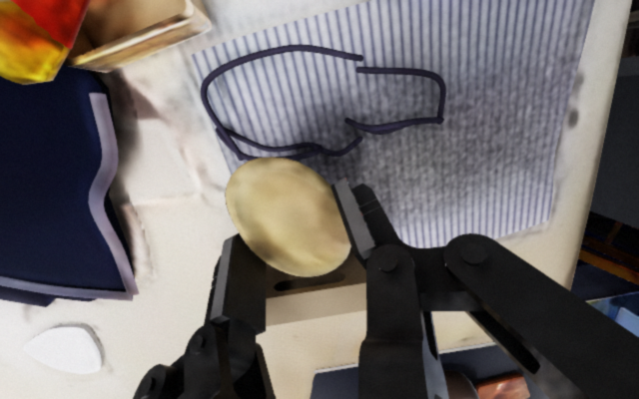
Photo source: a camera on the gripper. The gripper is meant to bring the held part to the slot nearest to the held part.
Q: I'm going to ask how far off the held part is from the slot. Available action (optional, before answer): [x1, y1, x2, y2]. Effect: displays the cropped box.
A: [170, 110, 450, 390]
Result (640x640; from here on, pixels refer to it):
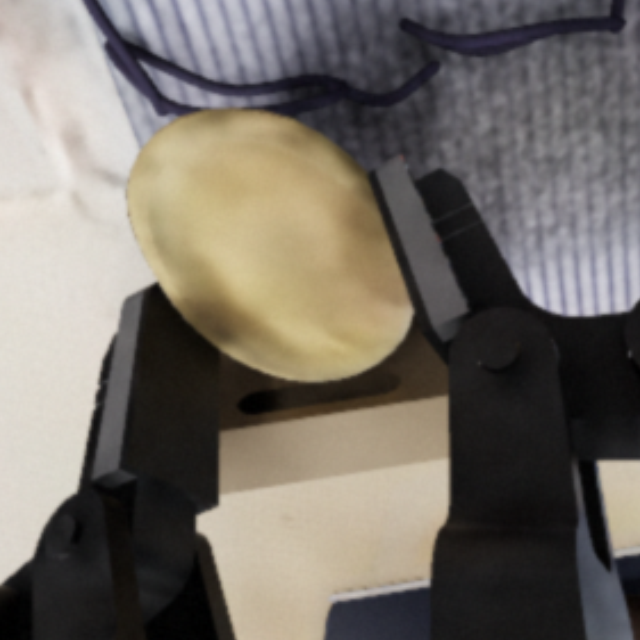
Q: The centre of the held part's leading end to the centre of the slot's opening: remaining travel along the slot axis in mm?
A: 2.4 mm
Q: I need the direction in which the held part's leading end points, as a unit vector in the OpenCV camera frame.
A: [0.36, 0.68, 0.63]
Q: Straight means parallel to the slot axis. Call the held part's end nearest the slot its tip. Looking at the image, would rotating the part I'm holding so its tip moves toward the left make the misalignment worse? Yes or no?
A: No
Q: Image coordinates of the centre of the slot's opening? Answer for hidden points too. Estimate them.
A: (319, 392)
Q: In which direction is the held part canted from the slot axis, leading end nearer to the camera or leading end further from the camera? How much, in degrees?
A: 18 deg further
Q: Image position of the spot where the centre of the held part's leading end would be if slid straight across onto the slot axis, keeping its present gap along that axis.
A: (318, 384)
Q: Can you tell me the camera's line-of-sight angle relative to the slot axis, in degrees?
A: 50
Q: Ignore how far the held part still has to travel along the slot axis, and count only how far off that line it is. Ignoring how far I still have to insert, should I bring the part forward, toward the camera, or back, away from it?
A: I should bring it forward.
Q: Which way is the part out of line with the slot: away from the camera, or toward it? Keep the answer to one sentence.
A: It is out of line away from the camera.
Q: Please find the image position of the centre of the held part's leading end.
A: (357, 368)
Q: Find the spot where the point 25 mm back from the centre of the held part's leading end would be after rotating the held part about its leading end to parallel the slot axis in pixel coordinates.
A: (344, 278)
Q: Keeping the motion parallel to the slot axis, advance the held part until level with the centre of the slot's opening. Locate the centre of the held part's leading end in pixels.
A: (358, 376)
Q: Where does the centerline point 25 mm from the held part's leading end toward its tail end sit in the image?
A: (316, 310)
